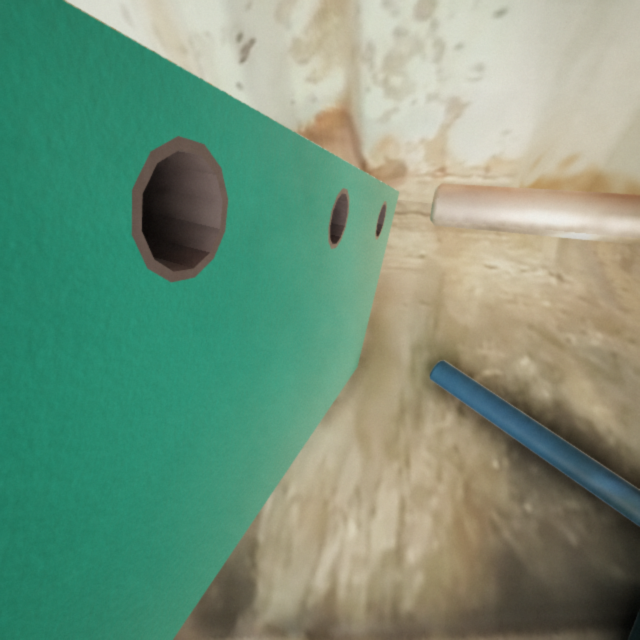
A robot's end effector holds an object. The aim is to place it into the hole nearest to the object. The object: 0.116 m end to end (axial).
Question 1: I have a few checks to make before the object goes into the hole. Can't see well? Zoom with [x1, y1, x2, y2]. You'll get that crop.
[300, 40, 640, 380]
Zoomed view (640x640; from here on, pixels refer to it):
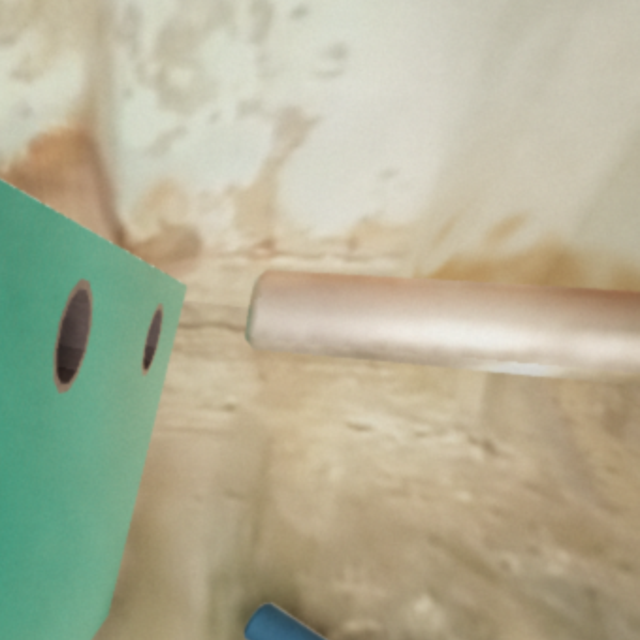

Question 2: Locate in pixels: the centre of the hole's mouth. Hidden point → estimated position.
(73, 337)

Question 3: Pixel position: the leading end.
(250, 309)

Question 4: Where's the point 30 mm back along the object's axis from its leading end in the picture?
(514, 330)

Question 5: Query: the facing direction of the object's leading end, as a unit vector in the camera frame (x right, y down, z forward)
[-0.93, -0.18, 0.31]

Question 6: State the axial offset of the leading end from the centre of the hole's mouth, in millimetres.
22.8 mm

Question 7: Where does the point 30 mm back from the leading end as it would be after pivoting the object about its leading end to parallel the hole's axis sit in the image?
(505, 356)

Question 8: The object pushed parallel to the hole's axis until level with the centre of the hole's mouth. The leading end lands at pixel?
(86, 279)

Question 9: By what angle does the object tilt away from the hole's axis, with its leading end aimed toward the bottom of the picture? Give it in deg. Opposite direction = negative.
6
